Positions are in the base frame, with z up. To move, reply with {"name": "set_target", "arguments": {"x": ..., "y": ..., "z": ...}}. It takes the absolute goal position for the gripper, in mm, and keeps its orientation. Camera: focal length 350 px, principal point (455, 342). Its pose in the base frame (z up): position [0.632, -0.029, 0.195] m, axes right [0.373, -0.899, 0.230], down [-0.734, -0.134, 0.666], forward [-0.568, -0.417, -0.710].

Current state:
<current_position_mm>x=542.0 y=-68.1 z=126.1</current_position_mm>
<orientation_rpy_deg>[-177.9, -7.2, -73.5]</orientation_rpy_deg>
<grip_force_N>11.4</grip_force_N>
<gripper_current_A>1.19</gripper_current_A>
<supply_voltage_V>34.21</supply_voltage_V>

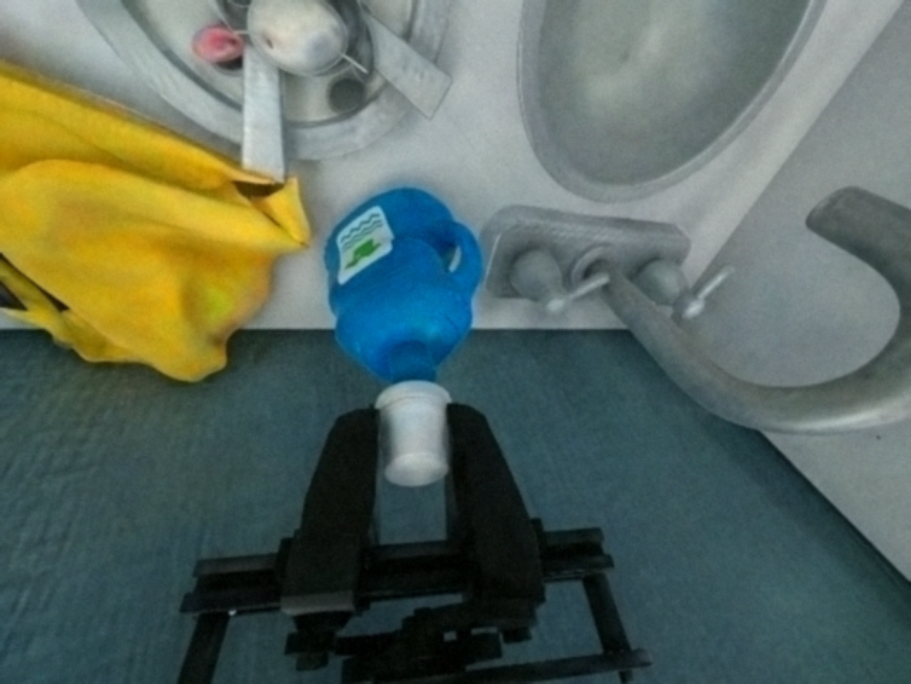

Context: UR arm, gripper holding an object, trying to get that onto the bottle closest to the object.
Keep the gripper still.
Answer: {"name": "set_target", "arguments": {"x": 542.0, "y": -68.1, "z": 126.1}}

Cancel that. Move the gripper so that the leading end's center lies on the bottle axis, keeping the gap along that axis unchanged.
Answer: {"name": "set_target", "arguments": {"x": 544.9, "y": -68.8, "z": 126.1}}
